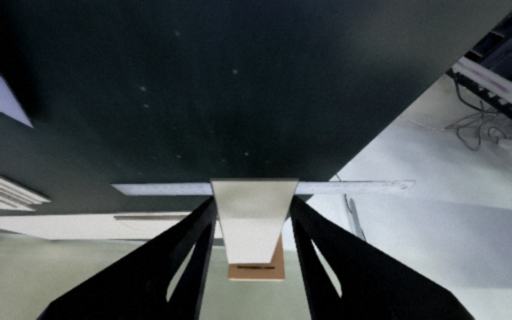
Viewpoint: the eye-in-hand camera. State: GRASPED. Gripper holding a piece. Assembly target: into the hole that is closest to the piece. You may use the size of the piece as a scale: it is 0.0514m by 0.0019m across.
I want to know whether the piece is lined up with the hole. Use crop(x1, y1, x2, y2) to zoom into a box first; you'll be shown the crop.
crop(190, 170, 320, 300)
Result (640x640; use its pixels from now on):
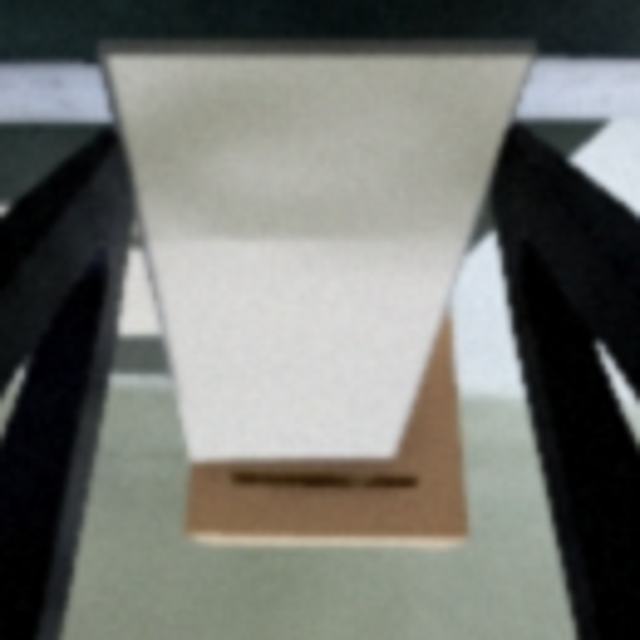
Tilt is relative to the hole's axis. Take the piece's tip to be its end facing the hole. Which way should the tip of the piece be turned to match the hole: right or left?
Right
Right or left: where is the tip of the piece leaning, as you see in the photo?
left
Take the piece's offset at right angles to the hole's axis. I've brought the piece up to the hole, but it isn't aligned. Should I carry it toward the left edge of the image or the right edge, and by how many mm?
The right edge, 7.5 mm
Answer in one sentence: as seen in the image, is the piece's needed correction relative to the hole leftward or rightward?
Its needed correction is rightward.
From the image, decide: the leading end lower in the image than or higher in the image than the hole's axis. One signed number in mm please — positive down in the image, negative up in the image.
-2.5
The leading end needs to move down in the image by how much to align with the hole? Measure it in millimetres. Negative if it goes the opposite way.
2.5
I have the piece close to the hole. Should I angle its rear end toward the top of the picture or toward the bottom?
Bottom
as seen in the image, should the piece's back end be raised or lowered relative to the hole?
it should be lowered.
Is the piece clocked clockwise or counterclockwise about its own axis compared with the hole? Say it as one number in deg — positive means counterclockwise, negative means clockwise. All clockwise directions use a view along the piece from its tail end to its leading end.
2
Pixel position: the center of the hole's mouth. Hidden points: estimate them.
[324, 480]
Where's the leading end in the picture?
[293, 455]
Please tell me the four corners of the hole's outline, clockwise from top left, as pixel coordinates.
[232, 472], [416, 475], [417, 487], [231, 484]
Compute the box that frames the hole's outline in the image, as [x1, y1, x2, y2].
[231, 472, 417, 487]
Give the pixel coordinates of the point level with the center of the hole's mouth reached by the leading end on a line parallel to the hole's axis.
[297, 469]
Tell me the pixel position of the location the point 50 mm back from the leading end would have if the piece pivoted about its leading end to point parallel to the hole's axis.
[283, 424]
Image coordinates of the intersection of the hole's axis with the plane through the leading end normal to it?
[322, 467]
